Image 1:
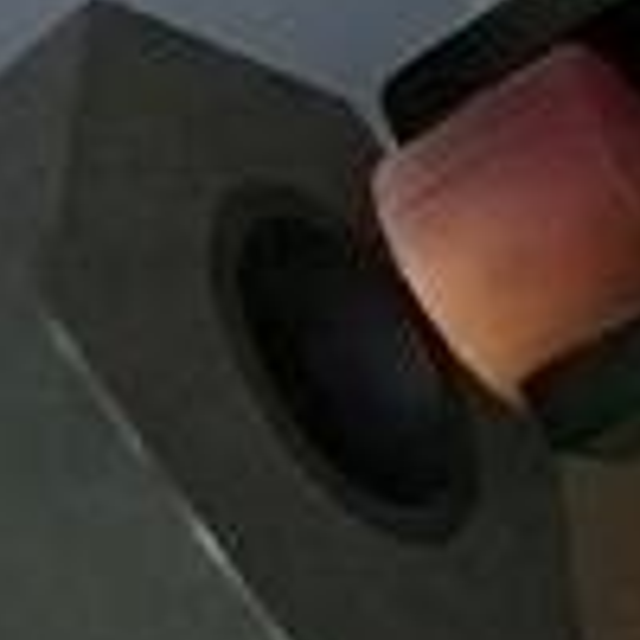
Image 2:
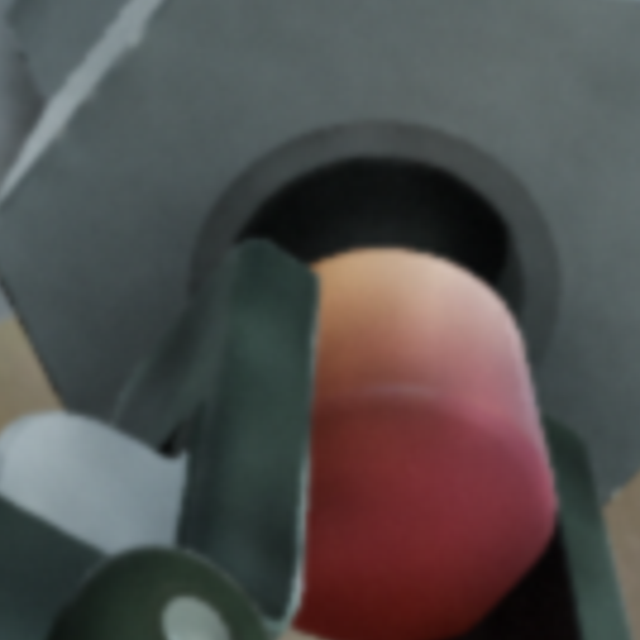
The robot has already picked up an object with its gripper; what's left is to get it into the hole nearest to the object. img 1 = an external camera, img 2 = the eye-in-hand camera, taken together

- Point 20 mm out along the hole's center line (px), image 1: x=539, y=243
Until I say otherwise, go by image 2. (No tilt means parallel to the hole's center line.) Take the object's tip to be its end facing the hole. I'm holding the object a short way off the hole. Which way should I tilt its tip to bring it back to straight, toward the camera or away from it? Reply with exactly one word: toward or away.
away
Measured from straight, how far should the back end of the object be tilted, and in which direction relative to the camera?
4.6°, toward the camera
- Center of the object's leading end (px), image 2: x=379, y=371
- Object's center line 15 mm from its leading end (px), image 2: x=386, y=492
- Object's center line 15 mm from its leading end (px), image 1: x=614, y=189
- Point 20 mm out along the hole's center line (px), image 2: x=382, y=415
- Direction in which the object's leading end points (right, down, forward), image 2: [0.01, -0.35, 0.93]
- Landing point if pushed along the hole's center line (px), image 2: x=374, y=300
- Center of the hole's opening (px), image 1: x=352, y=358
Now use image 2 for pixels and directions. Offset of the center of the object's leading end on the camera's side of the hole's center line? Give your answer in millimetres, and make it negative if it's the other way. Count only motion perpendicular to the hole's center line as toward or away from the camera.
-0.7
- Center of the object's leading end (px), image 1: x=466, y=285
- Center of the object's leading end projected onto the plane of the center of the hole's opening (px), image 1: x=354, y=354
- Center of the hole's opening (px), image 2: x=374, y=294
